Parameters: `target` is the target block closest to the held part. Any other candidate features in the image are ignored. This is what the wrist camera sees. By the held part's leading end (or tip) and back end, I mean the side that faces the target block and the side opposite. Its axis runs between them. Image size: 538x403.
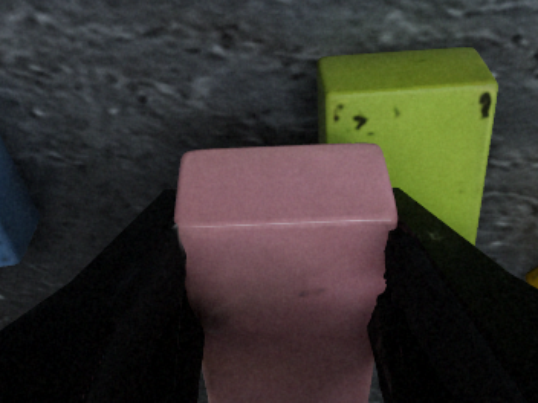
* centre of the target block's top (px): (404, 224)
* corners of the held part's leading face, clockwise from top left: (180, 146), (381, 138), (356, 350), (215, 356)
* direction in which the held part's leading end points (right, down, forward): [-0.03, -0.64, 0.77]
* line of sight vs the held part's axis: 54°
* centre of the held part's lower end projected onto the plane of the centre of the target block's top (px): (281, 224)
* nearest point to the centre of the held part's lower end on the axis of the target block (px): (417, 266)
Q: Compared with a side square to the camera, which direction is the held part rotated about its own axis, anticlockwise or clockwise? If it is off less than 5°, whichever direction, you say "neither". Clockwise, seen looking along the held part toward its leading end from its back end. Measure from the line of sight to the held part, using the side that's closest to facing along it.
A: neither
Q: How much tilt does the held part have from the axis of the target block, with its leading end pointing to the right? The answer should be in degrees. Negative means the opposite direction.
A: 1
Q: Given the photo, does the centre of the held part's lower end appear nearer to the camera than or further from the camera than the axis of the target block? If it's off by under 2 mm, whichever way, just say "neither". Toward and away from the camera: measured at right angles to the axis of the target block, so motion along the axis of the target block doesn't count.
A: nearer
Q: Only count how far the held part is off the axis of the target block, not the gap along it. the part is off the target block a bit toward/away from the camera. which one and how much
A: toward, 5 mm
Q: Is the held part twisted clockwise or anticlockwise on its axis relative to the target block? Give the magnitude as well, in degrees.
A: 2° clockwise
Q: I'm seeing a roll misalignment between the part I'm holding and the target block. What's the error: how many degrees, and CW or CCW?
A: 2° CW
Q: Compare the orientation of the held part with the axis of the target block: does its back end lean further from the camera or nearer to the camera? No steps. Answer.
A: further
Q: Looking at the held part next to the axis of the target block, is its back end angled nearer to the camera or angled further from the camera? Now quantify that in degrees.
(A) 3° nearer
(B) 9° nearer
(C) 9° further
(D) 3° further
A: C
